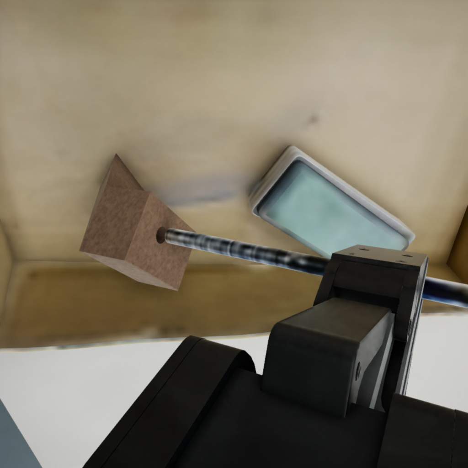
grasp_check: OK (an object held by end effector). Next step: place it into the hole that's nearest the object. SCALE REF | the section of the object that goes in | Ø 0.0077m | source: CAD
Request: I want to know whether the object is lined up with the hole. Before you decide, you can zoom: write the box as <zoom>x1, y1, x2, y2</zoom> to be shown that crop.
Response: <zoom>140, 200, 240, 300</zoom>
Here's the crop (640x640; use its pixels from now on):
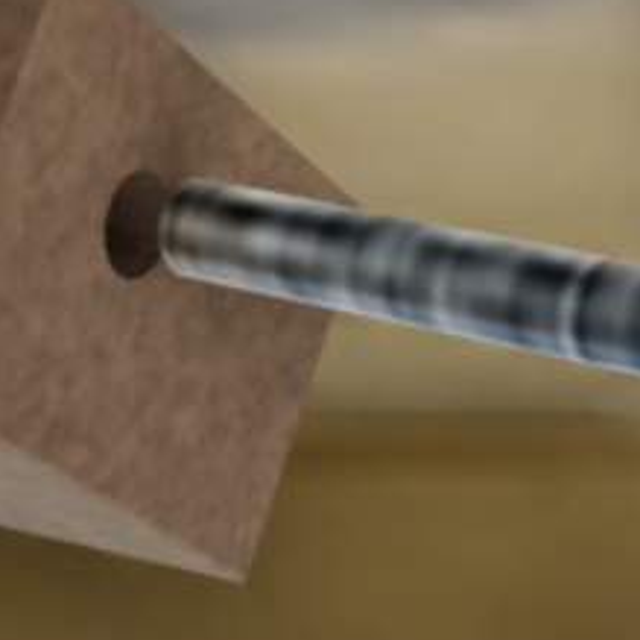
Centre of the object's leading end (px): [182, 225]
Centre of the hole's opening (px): [138, 224]
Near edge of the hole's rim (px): [105, 219]
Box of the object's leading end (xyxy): [150, 176, 213, 273]
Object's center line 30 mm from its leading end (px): [500, 290]
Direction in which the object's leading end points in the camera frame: [-0.86, -0.16, 0.49]
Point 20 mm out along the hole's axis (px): [353, 261]
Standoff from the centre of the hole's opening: 3.1 mm
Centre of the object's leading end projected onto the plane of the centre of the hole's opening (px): [150, 219]

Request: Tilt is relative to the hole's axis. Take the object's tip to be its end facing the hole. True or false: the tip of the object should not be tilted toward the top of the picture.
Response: True

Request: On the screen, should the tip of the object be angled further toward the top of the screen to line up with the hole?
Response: No

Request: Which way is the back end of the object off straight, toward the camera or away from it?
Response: Toward the camera, by 4°.

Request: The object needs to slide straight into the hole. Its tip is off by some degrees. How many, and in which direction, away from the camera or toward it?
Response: 4 degrees, away from the camera.

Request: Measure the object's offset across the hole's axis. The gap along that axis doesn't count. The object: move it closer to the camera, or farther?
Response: Closer

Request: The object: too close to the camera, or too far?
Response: Too far

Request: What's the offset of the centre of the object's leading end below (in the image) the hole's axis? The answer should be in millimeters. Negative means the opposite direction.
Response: -0.6

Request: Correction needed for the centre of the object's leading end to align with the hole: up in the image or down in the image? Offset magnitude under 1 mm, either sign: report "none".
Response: none
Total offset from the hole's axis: 1.6 mm
